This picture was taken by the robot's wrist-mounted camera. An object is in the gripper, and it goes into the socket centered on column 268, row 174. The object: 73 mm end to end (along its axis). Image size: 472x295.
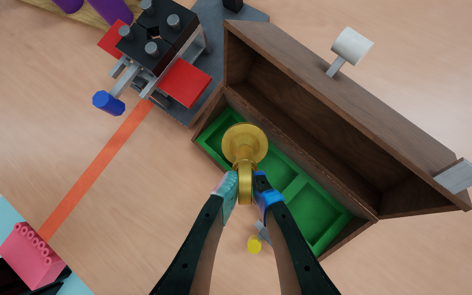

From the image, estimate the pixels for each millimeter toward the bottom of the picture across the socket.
1.0
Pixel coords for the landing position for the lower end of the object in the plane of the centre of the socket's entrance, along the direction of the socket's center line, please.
(248, 152)
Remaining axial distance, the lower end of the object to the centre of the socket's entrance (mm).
Unclear when looking along the axis: roughly 31 to 55 mm. A look from the side would settle it.
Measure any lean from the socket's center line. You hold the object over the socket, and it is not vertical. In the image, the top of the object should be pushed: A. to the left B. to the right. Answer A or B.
A
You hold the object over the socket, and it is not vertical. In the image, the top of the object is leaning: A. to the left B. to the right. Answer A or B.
B
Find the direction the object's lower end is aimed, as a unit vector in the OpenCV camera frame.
[0.03, -0.43, 0.90]
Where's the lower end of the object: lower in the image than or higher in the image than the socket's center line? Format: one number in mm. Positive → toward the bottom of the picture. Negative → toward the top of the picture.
-24.2
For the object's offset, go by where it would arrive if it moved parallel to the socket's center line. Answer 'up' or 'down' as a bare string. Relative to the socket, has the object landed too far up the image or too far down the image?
up
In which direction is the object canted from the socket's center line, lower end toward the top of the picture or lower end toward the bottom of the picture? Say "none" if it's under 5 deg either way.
up
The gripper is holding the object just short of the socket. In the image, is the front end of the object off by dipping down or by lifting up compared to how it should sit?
up
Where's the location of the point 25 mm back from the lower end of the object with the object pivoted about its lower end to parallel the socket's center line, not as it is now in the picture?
(241, 136)
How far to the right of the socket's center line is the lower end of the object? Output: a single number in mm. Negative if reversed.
-20.2
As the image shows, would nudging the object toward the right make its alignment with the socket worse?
No
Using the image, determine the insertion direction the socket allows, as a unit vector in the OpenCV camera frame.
[0.14, 0.19, 0.97]
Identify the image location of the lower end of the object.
(244, 143)
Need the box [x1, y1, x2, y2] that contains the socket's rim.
[238, 145, 299, 205]
